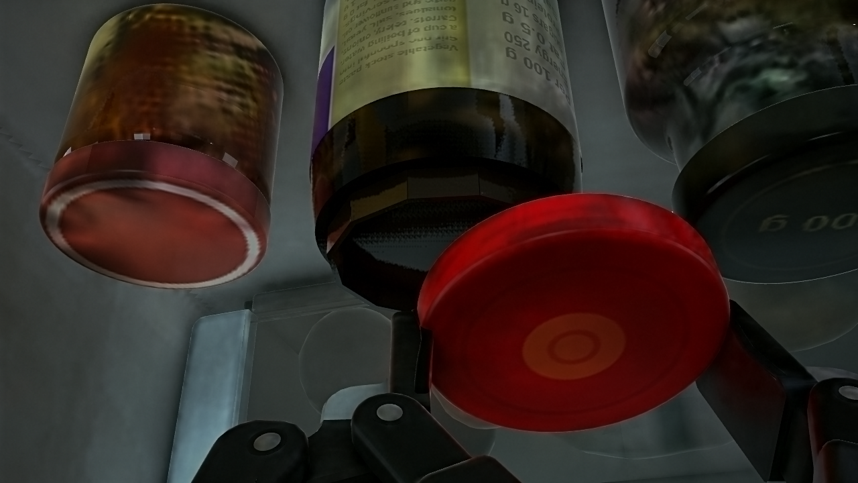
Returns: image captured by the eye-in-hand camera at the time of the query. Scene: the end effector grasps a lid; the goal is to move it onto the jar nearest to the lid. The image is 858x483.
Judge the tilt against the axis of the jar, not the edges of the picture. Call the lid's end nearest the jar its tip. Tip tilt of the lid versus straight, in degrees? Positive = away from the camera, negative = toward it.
+16°

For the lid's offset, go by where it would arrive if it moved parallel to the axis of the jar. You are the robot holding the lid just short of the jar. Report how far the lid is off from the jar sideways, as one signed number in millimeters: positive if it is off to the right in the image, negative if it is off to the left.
+25.4 mm

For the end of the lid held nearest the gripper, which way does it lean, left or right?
right

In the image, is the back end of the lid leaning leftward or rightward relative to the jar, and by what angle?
Rightward, 3°

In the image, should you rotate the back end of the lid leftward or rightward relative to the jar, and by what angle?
Leftward, 3°

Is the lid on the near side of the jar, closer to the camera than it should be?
Yes
